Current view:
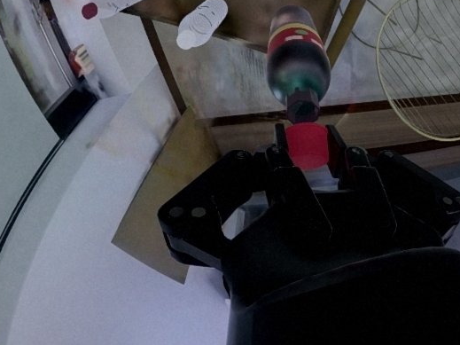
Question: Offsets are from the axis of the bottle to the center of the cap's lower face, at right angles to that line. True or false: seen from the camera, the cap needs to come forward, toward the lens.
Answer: True

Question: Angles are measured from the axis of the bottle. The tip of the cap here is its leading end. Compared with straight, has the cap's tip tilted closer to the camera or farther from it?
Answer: Closer to the camera.
